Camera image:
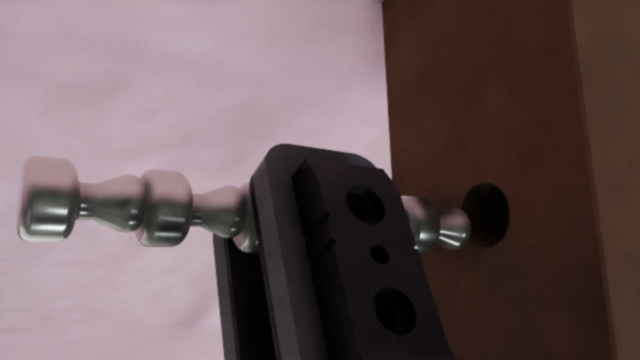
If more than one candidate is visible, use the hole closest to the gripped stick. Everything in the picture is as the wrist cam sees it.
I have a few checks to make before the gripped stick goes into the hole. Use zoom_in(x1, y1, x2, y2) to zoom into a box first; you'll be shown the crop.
zoom_in(370, 170, 540, 340)
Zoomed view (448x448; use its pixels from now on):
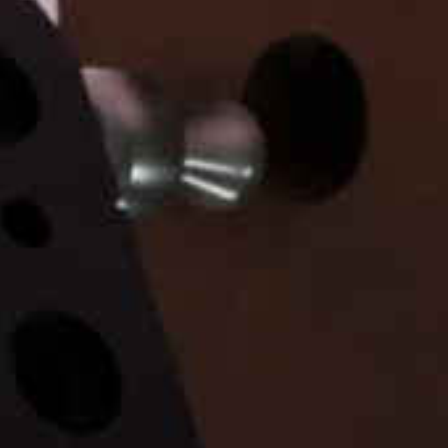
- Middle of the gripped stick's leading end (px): (235, 154)
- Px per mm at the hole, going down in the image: 12.5

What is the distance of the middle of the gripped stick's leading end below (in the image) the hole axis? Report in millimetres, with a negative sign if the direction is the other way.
3

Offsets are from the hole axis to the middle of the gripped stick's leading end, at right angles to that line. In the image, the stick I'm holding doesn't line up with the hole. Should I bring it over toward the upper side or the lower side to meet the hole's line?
upper
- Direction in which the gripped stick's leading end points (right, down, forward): [0.86, 0.08, 0.50]
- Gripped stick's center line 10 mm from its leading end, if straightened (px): (135, 150)
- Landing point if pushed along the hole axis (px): (281, 156)
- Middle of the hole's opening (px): (299, 119)

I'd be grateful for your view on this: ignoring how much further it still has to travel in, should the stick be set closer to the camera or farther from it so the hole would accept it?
closer

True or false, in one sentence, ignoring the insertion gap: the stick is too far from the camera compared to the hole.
True, it is too far from the camera.
